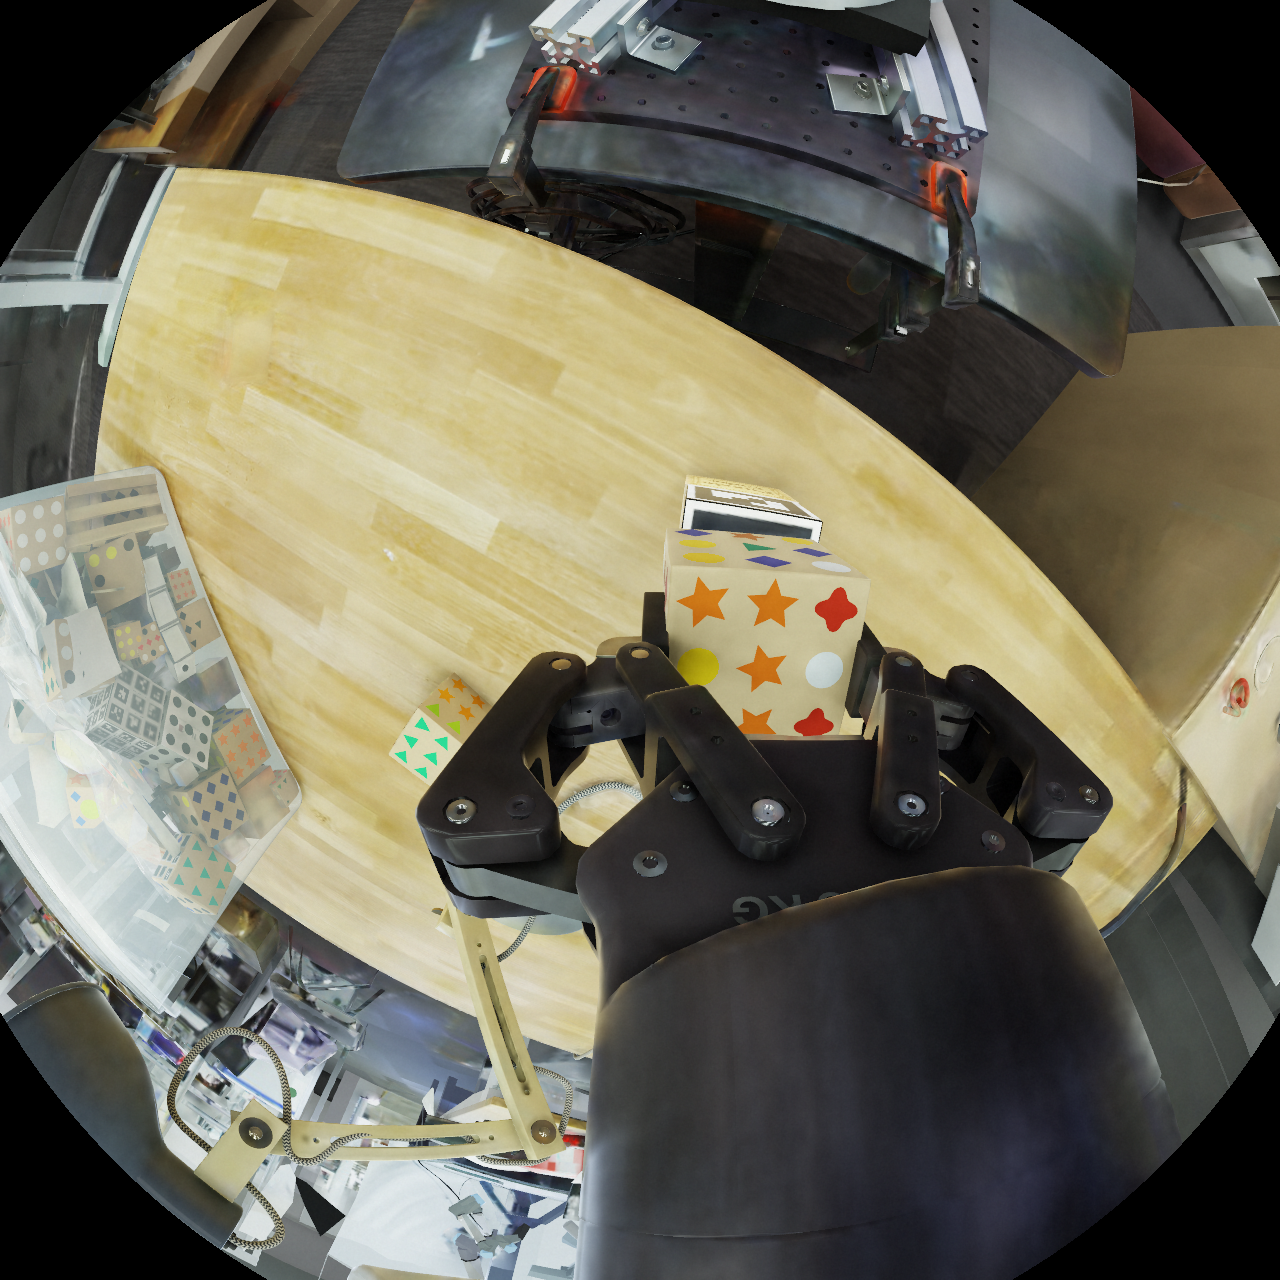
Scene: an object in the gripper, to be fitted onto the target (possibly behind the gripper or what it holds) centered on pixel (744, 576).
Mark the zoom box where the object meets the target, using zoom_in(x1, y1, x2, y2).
zoom_in(580, 430, 890, 740)
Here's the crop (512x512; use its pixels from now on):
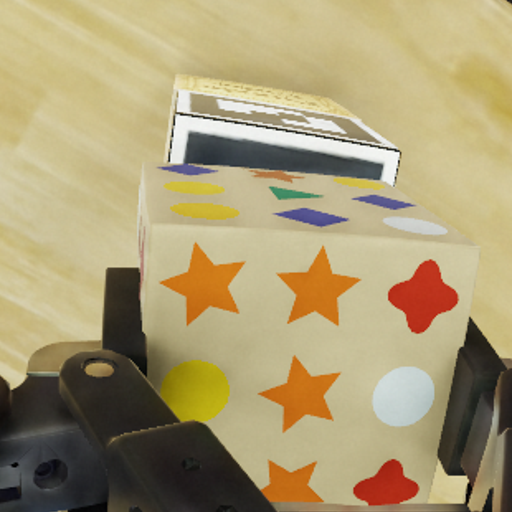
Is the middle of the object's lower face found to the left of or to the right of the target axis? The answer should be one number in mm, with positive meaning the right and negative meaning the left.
-6.4
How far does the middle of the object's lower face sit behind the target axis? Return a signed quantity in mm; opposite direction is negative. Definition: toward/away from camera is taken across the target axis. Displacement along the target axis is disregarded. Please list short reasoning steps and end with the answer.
Leading end at (256, 289), target at (271, 241)
Gap along the axis ≈ 11.2 mm
Pushed straight on, it lands at (253, 274)
Its miss has a component of 27.1 px away from the viewer
Scale that way ≈ 3.92 px/mm
Offset = 27.1 / 3.92 = 6.9 mm
Final answer: 6.9
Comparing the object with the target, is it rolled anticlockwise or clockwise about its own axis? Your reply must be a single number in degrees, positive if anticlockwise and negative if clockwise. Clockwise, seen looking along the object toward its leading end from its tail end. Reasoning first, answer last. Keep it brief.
Across its leading end, its midline runs from (134, 282) to (372, 297)
Matched to the target, that would run from (135, 274) to (370, 304)
So it's rolled about 4° anticlockwise
Final answer: 4
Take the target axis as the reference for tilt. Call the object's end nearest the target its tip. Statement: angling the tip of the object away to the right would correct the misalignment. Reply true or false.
true
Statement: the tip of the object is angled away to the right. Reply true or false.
false
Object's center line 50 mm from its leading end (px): (295, 377)
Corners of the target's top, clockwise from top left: (173, 111), (403, 149), (356, 361), (142, 330)
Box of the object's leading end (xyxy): [128, 160, 389, 405]
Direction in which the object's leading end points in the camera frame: [0.03, -0.38, 0.93]
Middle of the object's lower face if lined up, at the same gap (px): (275, 255)
